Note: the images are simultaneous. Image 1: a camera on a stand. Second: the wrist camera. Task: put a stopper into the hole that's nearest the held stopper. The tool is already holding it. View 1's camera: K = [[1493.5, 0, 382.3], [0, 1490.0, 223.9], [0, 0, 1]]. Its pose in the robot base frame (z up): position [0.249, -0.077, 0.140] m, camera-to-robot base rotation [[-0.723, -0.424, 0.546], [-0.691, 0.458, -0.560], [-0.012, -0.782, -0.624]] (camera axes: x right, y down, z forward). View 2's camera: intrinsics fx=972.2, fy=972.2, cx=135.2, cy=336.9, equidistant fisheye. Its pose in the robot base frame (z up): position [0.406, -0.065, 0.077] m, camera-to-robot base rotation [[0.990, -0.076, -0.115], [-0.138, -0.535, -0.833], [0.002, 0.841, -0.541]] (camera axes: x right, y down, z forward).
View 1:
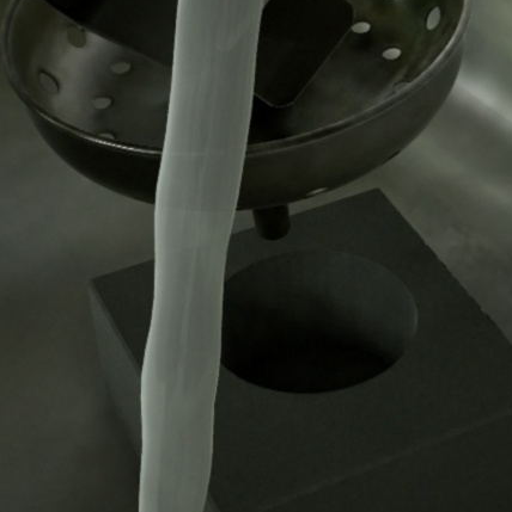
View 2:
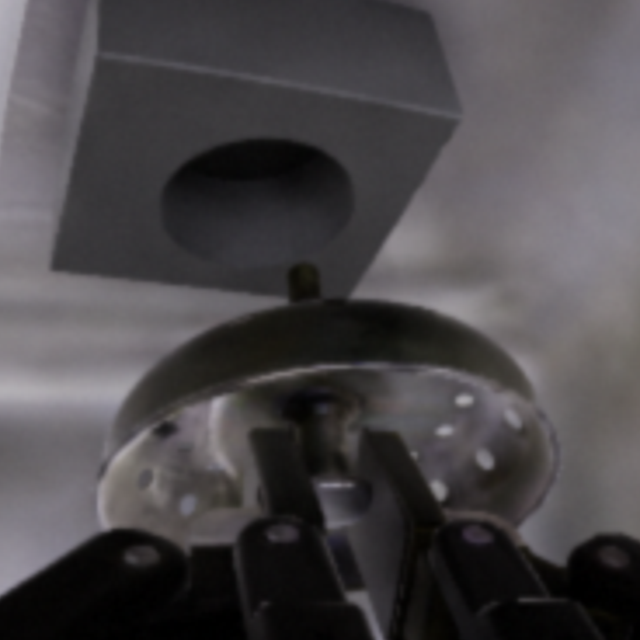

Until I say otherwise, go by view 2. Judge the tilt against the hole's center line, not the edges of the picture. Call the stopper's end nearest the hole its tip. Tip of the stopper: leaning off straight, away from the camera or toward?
Away

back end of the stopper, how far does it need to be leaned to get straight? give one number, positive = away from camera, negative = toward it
+5°

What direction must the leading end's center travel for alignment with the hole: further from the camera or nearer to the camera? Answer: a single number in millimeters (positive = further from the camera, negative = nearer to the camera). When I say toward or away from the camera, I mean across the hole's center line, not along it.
0.9

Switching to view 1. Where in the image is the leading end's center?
(274, 231)

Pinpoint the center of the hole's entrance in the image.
(310, 317)

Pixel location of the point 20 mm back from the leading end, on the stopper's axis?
(260, 150)

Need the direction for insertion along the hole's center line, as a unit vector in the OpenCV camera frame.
[0.01, 0.78, 0.62]

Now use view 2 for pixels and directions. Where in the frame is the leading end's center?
(302, 270)

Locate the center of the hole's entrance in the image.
(257, 207)

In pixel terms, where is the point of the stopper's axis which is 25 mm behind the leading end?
(315, 373)

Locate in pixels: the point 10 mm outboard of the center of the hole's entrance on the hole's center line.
(261, 245)

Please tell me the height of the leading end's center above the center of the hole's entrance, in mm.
18.2

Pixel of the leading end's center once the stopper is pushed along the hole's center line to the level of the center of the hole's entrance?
(293, 200)

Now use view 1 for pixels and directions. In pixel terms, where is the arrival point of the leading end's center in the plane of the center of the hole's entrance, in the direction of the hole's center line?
(279, 303)

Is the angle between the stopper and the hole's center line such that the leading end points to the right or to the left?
right

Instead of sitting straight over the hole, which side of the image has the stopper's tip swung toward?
Right

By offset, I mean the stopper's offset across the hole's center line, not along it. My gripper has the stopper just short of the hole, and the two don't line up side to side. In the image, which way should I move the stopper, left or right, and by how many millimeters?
Right, 5.9 mm
